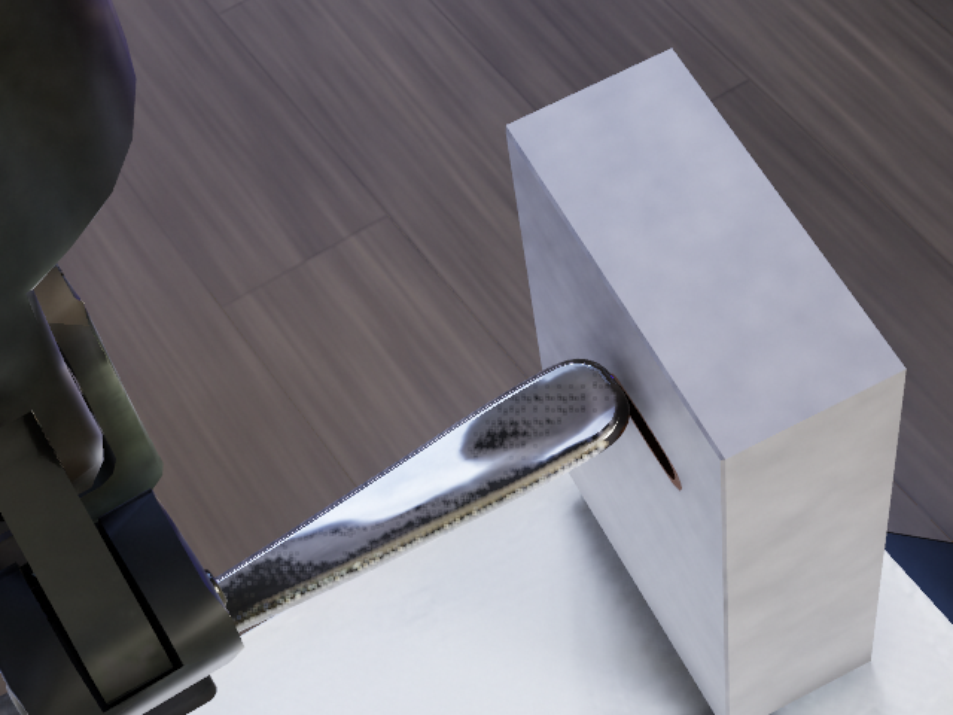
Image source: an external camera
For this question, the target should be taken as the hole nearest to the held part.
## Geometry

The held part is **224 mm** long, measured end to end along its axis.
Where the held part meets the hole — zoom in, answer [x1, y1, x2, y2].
[240, 130, 740, 630]
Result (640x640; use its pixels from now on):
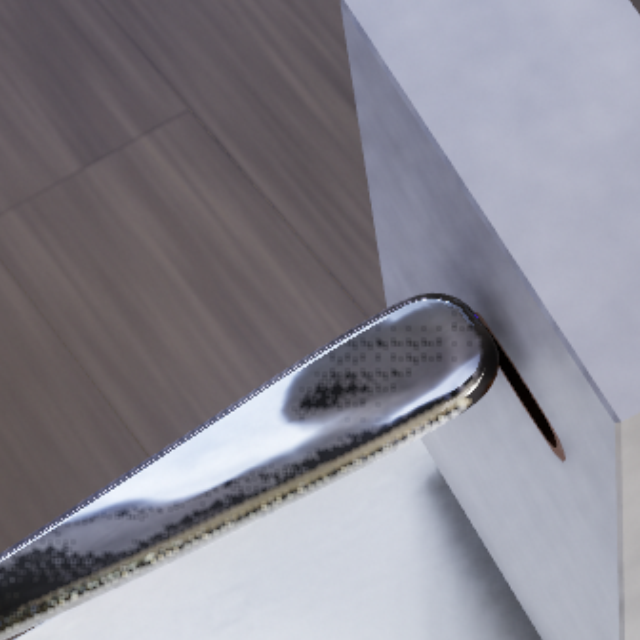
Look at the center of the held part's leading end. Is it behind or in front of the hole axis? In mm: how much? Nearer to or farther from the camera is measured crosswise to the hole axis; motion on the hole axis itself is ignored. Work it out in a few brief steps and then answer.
Leading end at (484, 325), hole at (519, 386)
Gap along the axis ≈ 1.1 mm
Pushed straight in, it lands at (491, 322)
Its miss has a component of 4.0 px toward the viewer
Scale that way ≈ 1.52 px/mm
Offset = 4.0 / 1.52 = 2.6 mm
Answer: In front, 2.6 mm
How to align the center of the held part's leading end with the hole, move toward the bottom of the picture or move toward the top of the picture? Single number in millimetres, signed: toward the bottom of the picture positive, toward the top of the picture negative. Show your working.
Leading end at (484, 325), hole at (519, 386)
Gap along the axis ≈ 1.1 mm
Pushed straight in, it lands at (491, 322)
Its miss has a component of 70.1 px toward the top of the picture
Scale that way ≈ 7.34 px/mm
Offset = 70.1 / 7.34 = 9.6 mm
Answer: +9.6
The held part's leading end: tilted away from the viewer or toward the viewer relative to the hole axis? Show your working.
If it were straight, the held part would be seen about 78° from end-on
It's seen about 81° from end-on
Its rear end leans 81 - 78 = 3° away from the viewer, so its leading end points toward the viewer
Answer: Toward
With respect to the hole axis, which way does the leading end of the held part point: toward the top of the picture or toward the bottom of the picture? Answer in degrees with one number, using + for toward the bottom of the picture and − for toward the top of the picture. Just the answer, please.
-4
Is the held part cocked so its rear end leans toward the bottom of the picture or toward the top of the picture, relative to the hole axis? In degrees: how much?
Down, 4°
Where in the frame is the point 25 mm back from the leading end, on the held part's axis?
(325, 416)
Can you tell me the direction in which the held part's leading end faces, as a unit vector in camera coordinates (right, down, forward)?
[0.86, -0.49, 0.11]
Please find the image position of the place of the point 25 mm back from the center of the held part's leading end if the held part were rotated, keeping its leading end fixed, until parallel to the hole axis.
(321, 405)
